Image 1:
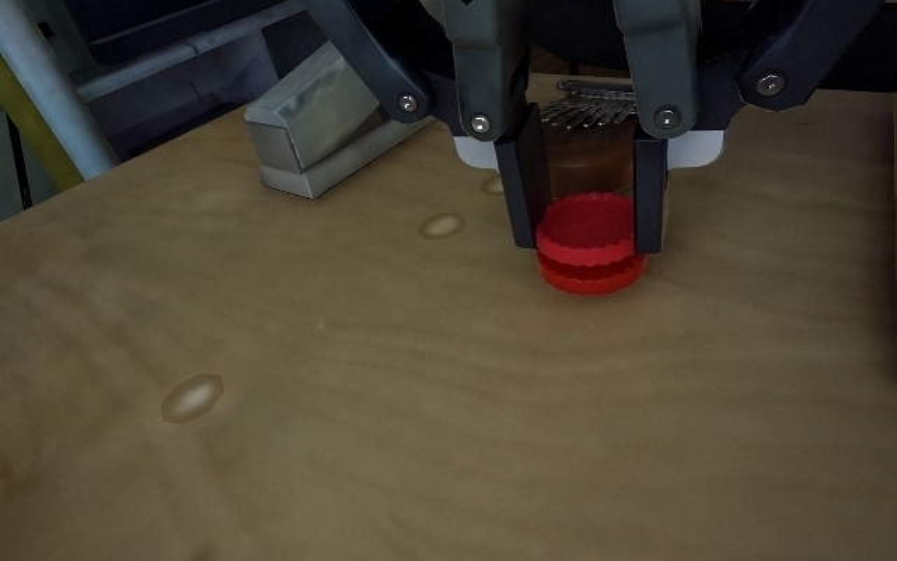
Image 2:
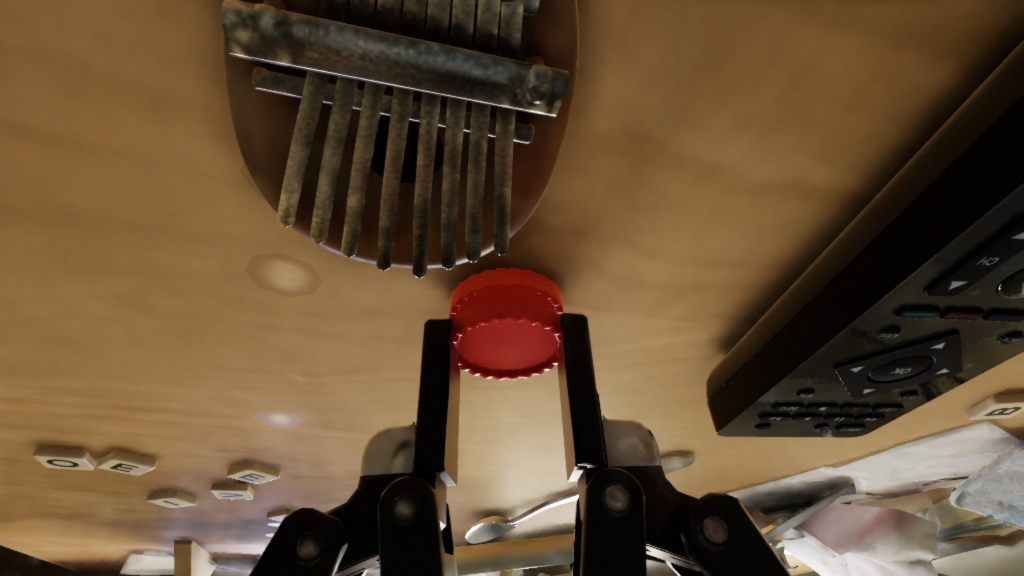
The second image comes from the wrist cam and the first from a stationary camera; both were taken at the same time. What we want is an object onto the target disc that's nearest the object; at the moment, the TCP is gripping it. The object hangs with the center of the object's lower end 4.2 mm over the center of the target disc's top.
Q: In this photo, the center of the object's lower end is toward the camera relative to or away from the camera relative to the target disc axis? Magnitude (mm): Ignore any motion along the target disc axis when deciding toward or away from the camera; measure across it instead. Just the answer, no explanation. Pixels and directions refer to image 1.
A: 0.3 mm toward

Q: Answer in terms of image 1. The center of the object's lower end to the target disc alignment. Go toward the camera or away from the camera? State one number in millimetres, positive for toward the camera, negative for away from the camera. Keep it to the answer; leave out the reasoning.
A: -0.3

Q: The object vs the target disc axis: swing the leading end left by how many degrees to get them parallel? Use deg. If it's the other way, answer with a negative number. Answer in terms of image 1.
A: 1

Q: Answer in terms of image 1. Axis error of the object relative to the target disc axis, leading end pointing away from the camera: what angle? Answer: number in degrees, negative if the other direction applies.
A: -1

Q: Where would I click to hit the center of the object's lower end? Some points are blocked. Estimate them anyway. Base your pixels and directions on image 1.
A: (589, 235)

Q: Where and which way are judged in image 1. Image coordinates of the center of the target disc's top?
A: (590, 246)

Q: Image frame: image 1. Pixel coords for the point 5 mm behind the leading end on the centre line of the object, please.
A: (589, 221)

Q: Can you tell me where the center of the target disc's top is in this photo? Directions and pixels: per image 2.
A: (506, 319)

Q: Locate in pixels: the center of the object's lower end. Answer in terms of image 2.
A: (507, 333)

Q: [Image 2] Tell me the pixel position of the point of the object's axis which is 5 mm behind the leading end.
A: (507, 349)

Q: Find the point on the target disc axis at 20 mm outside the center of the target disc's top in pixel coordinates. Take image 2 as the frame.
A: (509, 385)

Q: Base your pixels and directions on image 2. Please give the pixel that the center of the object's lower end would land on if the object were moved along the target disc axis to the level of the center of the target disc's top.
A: (506, 320)

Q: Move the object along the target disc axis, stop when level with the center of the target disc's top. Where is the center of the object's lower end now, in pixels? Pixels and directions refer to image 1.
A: (590, 247)

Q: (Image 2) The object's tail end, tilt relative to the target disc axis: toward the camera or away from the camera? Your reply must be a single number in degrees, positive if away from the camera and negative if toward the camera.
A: -1

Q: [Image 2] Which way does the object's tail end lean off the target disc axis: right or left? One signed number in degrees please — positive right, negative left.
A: -1
